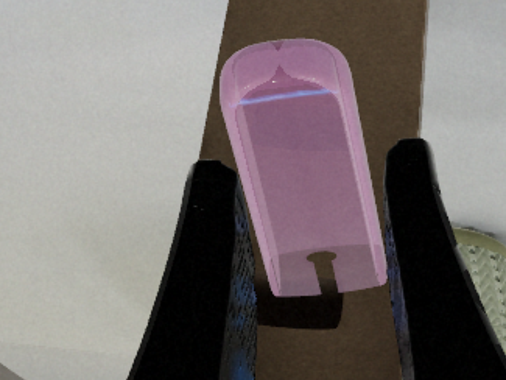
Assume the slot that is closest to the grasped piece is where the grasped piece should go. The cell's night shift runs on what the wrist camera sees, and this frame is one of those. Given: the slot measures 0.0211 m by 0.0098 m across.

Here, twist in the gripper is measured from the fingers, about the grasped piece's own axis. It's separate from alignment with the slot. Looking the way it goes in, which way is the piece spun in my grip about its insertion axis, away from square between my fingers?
Counterclockwise

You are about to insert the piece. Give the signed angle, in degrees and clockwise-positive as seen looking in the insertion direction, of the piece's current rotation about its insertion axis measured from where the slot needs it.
-11.6°

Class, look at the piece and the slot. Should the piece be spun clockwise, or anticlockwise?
clockwise

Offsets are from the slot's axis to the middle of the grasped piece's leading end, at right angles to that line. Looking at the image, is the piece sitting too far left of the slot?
No

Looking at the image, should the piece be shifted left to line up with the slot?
Yes

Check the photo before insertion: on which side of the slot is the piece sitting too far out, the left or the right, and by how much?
The right, 8.5 mm

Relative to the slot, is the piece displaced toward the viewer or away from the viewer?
Toward the viewer

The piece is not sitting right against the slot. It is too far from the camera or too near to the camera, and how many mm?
Too near to the camera, by 2.8 mm.

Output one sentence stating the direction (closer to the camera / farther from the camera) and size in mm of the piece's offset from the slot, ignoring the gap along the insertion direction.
The piece is 2.8 mm closer to the camera.
